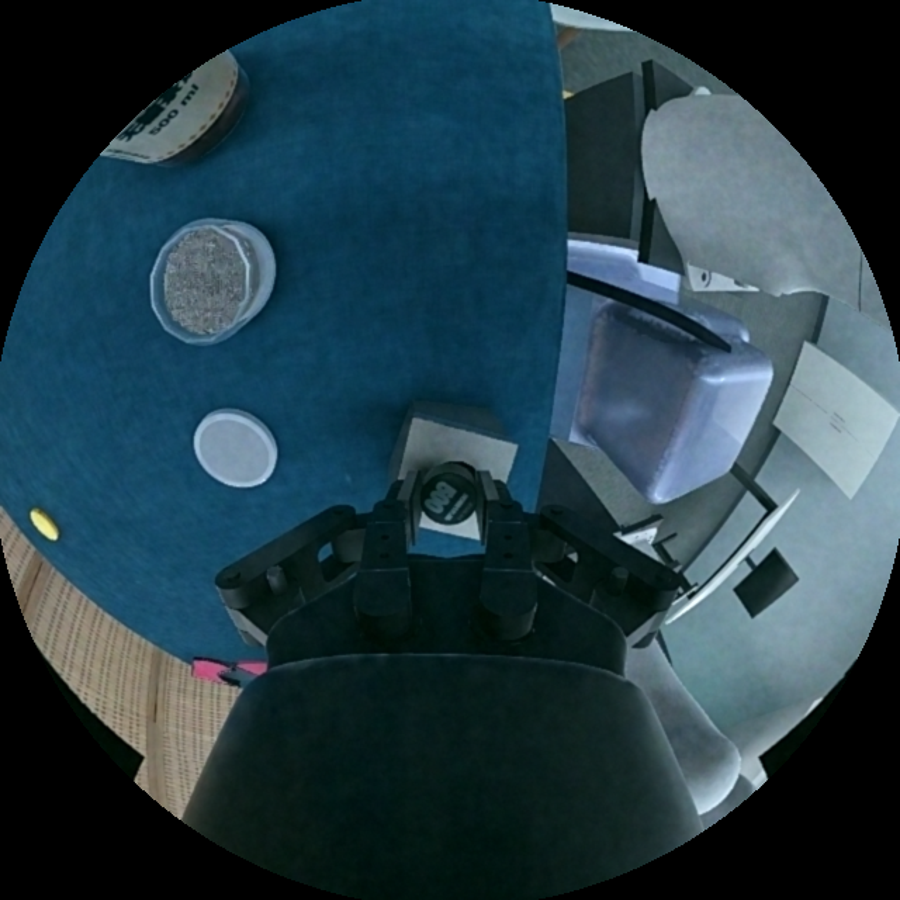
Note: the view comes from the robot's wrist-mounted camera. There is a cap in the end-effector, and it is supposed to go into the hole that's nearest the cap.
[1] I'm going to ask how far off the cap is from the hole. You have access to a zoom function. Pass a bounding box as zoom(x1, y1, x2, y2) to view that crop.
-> zoom(400, 410, 550, 560)
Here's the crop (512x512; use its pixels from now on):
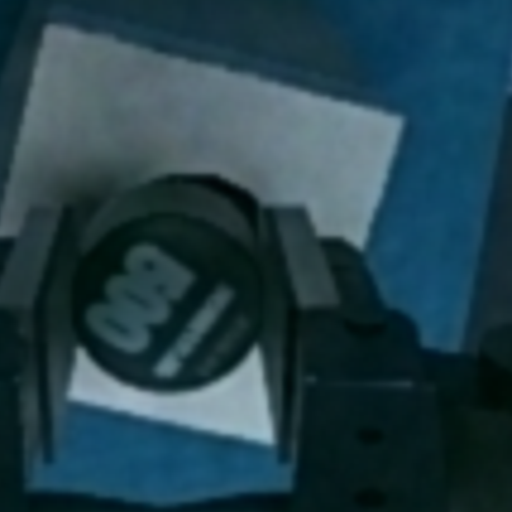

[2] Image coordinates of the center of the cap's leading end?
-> (168, 267)

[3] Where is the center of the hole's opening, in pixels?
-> (189, 262)

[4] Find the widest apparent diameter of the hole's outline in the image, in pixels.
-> 185 px

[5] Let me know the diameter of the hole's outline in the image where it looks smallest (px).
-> 175 px

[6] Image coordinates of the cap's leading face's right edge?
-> (259, 258)

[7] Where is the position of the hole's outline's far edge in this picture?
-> (199, 348)

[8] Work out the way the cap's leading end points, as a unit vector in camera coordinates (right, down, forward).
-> [0.00, -0.28, 0.96]

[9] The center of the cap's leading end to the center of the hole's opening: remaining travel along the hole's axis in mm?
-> 3 mm

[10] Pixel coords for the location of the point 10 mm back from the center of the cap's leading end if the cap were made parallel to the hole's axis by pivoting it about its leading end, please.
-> (170, 290)

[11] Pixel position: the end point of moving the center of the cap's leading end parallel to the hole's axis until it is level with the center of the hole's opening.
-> (168, 261)

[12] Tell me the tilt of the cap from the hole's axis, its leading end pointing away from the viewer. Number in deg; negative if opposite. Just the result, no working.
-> -4
